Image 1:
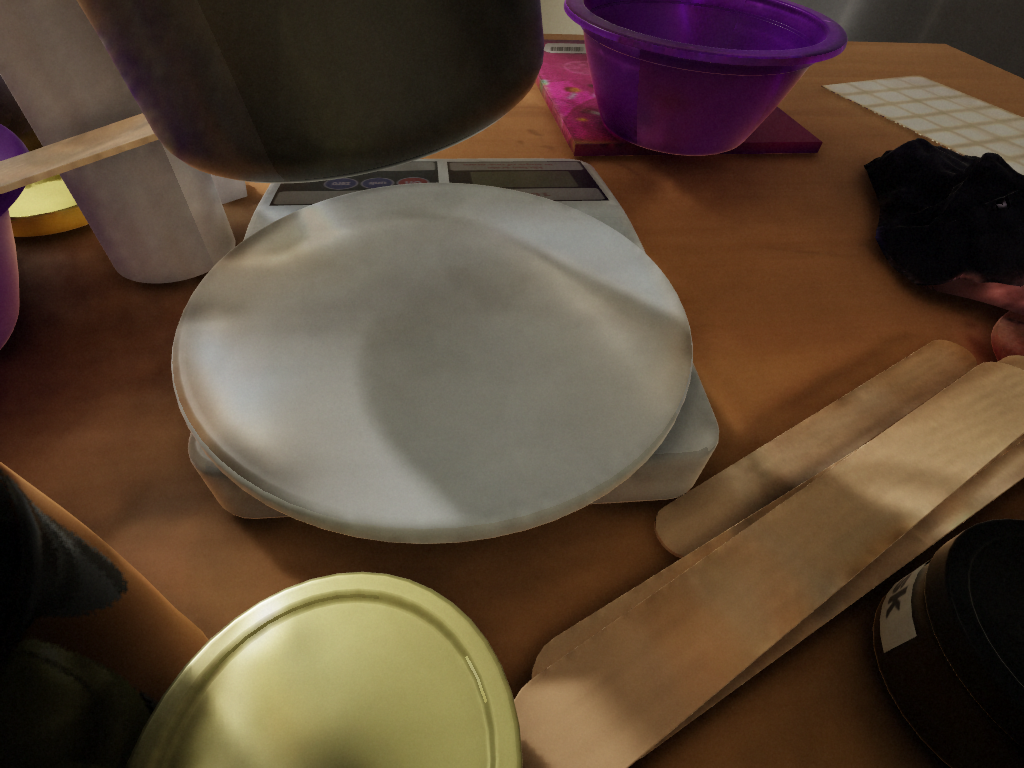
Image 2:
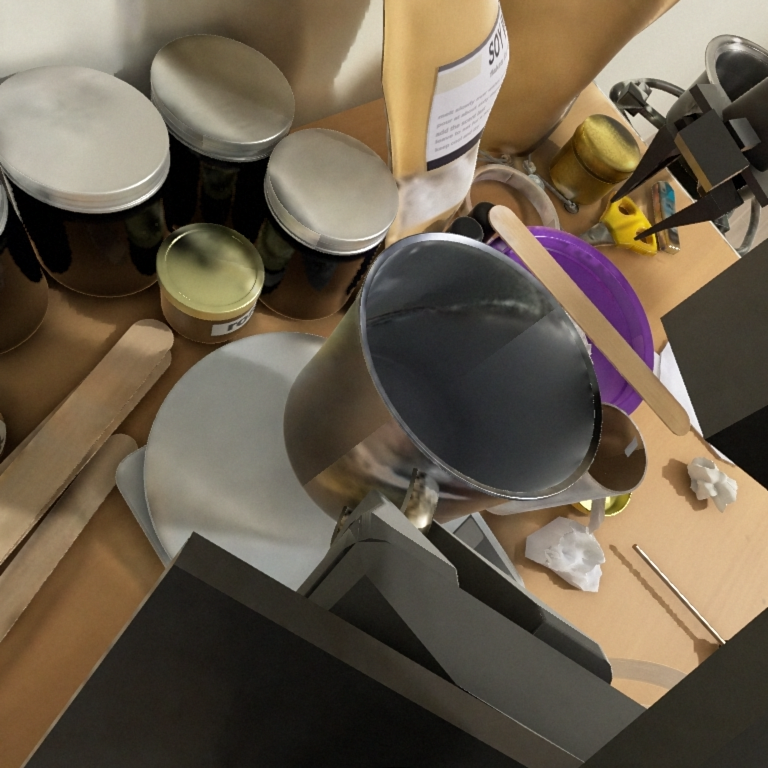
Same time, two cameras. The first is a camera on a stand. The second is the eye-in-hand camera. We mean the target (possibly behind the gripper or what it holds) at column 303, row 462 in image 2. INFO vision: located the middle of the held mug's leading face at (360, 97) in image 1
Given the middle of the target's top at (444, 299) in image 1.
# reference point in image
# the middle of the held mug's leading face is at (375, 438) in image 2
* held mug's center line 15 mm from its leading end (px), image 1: (339, 27)
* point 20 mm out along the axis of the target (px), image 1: (441, 243)
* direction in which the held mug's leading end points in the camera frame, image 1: [0.11, 0.65, 0.75]
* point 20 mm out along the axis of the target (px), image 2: (311, 454)
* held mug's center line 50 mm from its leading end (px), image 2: (434, 395)
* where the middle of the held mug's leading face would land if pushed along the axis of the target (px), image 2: (342, 461)
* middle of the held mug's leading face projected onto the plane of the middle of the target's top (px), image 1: (386, 276)

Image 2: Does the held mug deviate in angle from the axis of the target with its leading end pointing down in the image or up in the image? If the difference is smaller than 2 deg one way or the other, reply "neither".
down

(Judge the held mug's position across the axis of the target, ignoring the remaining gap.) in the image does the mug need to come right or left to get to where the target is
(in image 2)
left

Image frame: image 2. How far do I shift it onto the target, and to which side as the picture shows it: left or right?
22.1 mm to the left

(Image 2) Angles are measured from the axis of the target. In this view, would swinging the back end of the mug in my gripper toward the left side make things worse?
No

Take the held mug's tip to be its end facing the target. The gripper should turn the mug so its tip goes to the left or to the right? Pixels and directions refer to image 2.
So the tip goes to the right.

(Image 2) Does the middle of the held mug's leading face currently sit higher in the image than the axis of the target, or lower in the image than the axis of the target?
higher

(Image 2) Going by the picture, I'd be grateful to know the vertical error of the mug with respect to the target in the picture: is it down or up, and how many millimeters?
Up, 1.9 mm
